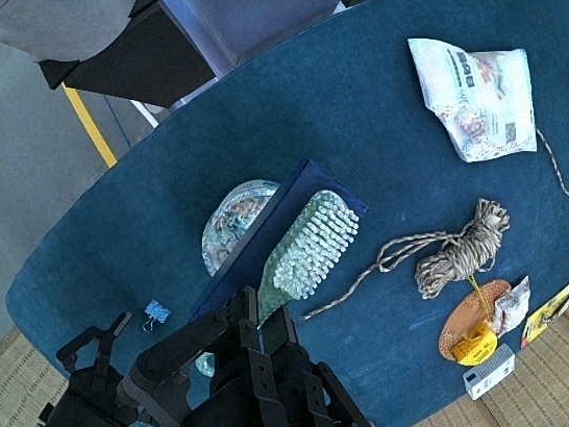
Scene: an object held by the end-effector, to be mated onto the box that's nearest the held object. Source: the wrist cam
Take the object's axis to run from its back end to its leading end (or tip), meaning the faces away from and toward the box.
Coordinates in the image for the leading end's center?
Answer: [266, 299]

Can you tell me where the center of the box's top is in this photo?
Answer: [270, 275]

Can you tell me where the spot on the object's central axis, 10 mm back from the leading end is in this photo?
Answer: [268, 306]

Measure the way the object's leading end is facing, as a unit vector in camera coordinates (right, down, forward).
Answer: [-0.10, -0.25, 0.96]

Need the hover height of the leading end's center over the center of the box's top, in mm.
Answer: 14

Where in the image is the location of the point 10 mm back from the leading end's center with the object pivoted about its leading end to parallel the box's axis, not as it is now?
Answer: [267, 307]

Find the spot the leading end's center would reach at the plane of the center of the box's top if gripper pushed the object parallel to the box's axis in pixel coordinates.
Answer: [266, 288]

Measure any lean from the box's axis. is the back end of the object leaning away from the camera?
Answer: no

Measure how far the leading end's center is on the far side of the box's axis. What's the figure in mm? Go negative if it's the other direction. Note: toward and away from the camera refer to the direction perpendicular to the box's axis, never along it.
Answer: 10

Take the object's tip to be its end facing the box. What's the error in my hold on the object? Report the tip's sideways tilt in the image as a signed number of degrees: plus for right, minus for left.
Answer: -4°

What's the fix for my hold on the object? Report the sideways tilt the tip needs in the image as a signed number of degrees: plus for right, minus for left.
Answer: 4°

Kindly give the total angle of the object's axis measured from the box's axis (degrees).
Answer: 6
